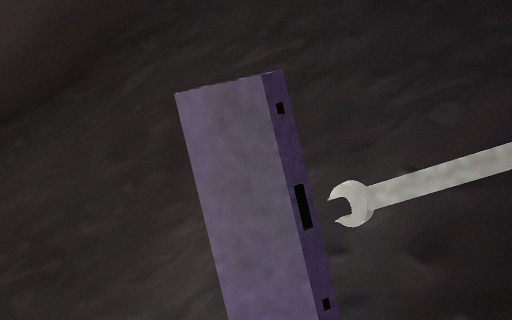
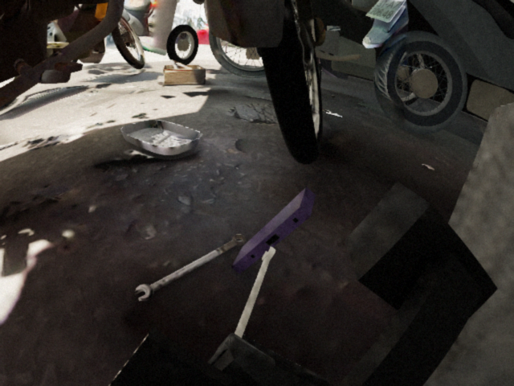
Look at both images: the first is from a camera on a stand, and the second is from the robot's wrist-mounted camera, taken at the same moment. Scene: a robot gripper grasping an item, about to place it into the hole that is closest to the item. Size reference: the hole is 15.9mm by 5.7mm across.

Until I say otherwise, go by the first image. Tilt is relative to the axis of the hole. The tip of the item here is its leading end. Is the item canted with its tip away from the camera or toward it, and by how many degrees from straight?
Tip away from the camera, 2°

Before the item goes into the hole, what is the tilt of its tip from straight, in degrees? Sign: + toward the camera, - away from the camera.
-2°

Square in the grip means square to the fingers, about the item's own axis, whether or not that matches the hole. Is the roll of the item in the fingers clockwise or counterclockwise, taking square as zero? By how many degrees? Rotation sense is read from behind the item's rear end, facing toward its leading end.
1° counterclockwise

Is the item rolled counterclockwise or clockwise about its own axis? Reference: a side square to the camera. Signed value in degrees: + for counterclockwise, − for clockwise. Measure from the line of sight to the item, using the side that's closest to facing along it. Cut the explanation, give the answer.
7

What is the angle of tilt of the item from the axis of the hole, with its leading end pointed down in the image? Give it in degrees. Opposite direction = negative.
7

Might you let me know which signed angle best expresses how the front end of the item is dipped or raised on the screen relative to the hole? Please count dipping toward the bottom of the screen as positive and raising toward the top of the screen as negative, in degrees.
+7°

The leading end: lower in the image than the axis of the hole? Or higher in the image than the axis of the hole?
Lower

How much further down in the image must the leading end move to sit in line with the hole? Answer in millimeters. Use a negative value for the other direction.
-2.1

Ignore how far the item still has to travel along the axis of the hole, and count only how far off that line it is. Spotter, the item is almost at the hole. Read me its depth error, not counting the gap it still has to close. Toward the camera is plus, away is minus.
-3.3 mm

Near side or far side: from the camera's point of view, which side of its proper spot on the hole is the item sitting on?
Far side

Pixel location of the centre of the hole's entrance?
(303, 206)

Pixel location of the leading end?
(334, 208)

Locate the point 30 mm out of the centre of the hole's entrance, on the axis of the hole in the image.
(375, 196)

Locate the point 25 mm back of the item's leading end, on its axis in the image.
(392, 191)

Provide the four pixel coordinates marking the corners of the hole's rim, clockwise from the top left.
(293, 186), (302, 182), (313, 227), (304, 231)

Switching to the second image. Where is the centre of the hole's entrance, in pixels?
(272, 240)

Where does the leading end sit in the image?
(270, 249)

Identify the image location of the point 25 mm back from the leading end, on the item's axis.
(264, 266)

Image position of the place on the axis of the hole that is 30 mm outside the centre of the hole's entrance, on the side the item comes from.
(263, 260)

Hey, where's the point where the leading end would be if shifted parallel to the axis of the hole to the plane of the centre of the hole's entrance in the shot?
(273, 243)

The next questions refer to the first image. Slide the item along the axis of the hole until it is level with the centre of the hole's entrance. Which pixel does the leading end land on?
(309, 212)
